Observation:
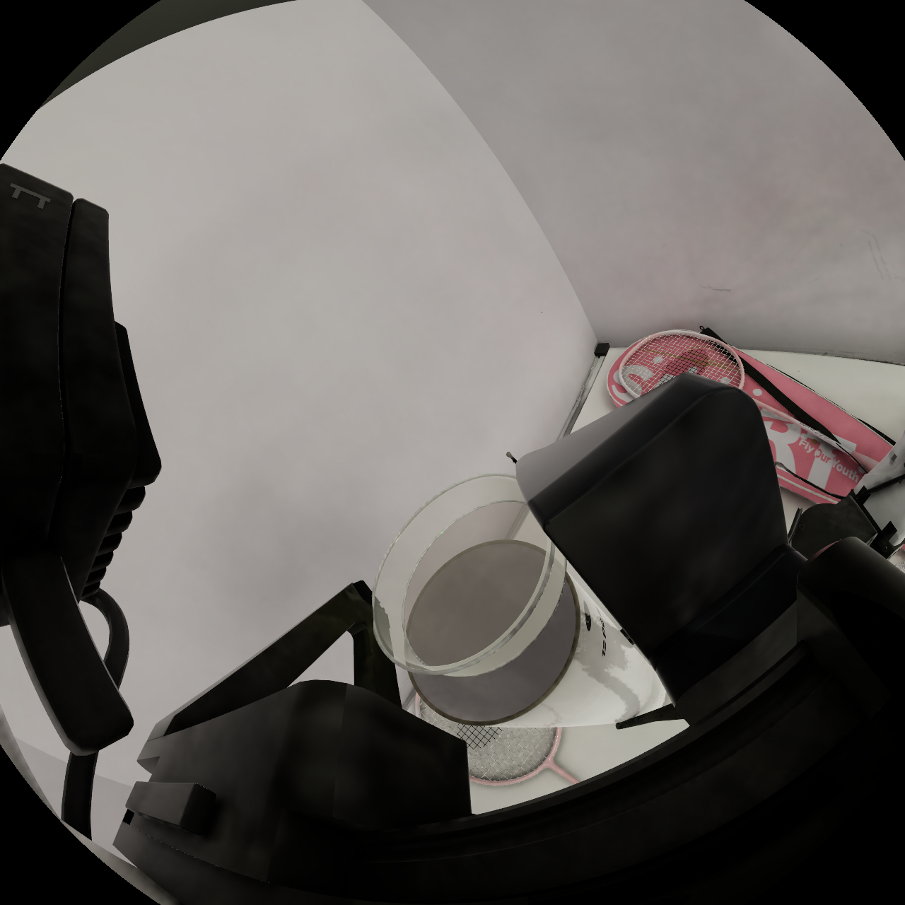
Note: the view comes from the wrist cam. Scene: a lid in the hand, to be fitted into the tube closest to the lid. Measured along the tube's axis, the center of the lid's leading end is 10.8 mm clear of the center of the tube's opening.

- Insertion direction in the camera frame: [0.55, 0.60, 0.58]
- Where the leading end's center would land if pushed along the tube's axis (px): (492, 593)
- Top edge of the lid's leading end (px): (524, 502)
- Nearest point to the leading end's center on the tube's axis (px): (464, 618)
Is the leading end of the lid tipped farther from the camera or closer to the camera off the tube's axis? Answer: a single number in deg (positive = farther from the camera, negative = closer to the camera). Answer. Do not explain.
-6
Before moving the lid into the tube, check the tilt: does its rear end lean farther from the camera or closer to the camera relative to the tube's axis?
Farther
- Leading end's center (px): (475, 582)
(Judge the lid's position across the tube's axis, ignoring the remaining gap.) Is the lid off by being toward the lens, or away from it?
Away from the lens, 3.8 mm.
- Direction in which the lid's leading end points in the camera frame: [0.61, 0.63, 0.49]
